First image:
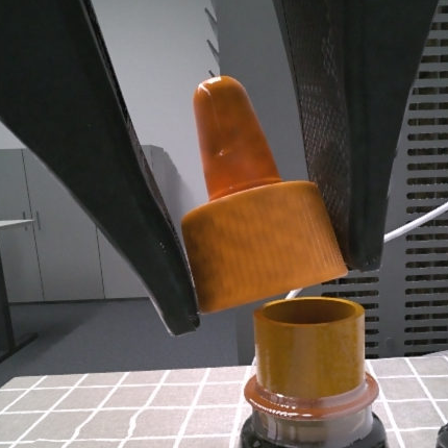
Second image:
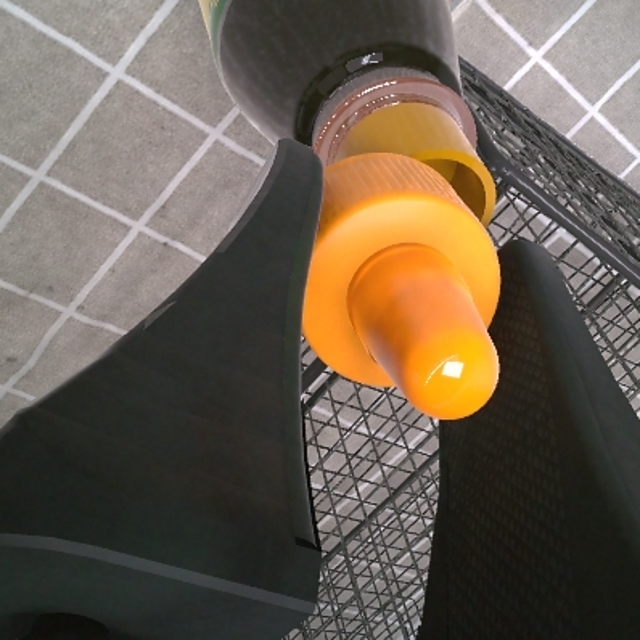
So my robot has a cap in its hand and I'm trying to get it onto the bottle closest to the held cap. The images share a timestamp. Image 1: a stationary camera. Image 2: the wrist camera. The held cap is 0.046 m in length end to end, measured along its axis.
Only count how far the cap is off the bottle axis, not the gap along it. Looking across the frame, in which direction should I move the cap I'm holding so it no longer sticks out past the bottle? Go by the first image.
To the right.
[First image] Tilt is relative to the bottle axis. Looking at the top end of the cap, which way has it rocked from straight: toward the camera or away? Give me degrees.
Away from the camera, 12°
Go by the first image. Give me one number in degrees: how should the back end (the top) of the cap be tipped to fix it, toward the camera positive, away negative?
+12°
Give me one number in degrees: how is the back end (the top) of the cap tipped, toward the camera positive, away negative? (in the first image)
-12°
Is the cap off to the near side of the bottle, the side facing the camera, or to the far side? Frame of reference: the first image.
near
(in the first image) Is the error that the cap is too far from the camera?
No
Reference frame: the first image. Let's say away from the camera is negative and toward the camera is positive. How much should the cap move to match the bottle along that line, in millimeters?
-8.0 mm
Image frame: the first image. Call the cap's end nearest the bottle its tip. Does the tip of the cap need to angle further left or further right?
Further left
